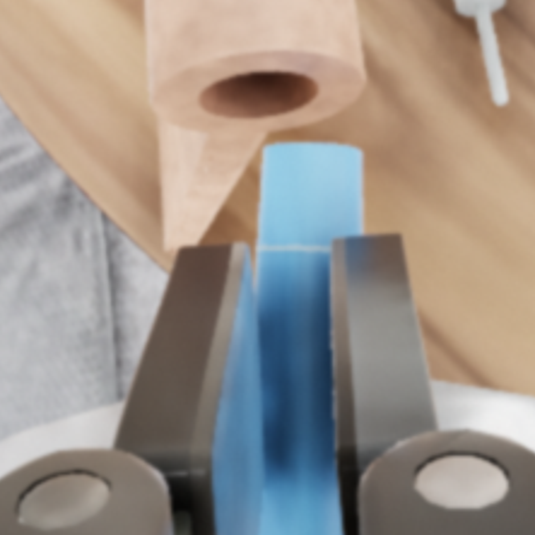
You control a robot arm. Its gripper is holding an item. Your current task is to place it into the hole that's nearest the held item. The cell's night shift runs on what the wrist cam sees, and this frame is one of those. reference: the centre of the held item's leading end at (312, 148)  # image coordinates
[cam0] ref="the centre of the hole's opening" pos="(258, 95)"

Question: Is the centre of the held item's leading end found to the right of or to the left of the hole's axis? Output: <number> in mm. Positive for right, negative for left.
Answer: +5

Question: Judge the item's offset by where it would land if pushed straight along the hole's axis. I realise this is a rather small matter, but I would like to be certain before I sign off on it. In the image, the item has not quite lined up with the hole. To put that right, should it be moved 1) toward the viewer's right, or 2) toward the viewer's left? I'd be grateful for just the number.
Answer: 2

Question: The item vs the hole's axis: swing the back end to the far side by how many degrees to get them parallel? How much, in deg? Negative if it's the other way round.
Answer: -12

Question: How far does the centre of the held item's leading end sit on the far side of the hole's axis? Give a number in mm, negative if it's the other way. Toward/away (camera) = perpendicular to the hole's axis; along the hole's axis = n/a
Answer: -3

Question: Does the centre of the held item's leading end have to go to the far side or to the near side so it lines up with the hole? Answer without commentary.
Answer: far side

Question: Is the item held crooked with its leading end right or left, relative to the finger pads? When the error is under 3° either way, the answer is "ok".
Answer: right
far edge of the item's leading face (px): (313, 154)
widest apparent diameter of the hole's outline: 121 px
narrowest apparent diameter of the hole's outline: 46 px
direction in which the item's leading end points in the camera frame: [0.03, -0.96, 0.28]
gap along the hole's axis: 8 mm
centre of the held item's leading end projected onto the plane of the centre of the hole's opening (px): (304, 80)
